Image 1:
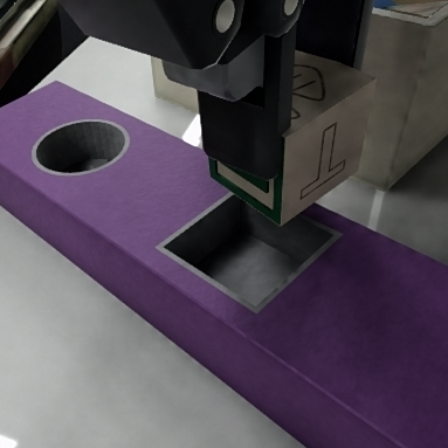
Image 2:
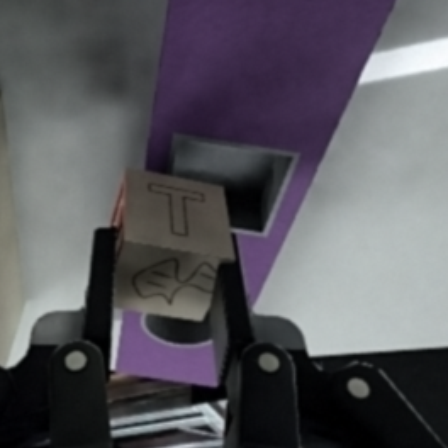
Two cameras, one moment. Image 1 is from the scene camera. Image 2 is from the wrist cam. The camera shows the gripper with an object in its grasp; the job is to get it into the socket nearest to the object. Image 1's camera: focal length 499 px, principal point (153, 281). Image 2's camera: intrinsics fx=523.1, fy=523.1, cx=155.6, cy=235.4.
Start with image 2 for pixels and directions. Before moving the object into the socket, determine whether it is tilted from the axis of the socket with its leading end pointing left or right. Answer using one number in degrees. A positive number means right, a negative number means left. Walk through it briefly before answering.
Leading end at (162, 210)
20 mm back along its center line: (163, 258)
If it were straight, that would be at (157, 259)
The difference has a component of 6.8 px right
At about 3.47 px/mm, that's 6.8 / 3.47 = 2.0 mm
Its back end leans asin(2.0 / 20) = 6° that way, so its leading end points left
So: -6
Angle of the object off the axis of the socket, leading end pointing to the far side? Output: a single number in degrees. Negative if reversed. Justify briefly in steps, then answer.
If it were straight, the object would be seen about 44° from end-on
It's seen about 44° from end-on
Its back end leans 44 - 44 = 0°
So: 0
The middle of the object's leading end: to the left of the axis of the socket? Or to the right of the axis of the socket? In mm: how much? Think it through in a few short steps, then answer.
Leading end at (162, 210), socket at (224, 189)
Gap along the axis ≈ 10.9 mm
Pushed straight in, it lands at (165, 187)
Its miss has a component of 58.8 px left
Scale that way ≈ 3.07 px/mm
Offset = 58.8 / 3.07 = 19.2 mm
So: 19.2 mm left
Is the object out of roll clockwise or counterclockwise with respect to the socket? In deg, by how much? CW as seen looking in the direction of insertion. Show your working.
Across its leading end, its midline runs from (115, 202) to (208, 219)
Matched to the socket, that would run from (114, 206) to (209, 215)
So it's rolled about 8° clockwise
So: 8 degrees clockwise
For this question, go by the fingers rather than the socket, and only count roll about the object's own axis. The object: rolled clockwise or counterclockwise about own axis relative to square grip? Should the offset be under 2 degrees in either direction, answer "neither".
Clockwise
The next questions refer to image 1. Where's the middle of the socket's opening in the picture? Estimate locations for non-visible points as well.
(247, 241)
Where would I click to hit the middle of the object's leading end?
(281, 174)
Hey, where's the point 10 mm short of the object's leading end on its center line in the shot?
(283, 146)
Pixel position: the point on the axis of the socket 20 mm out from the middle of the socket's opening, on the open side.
(250, 185)
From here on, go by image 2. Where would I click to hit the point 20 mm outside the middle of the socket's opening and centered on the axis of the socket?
(224, 234)
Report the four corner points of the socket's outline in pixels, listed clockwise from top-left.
(178, 138), (294, 157), (263, 233), (163, 217)
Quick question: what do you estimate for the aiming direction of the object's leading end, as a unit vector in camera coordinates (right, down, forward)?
[-0.01, -0.72, 0.69]
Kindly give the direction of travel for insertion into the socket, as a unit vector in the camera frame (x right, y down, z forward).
[0.09, -0.73, 0.68]
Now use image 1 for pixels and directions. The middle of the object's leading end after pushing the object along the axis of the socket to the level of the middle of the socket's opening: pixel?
(278, 203)
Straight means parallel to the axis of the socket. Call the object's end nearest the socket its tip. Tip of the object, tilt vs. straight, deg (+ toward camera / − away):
-5°
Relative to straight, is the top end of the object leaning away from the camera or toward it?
It leans 5 degrees toward the camera.
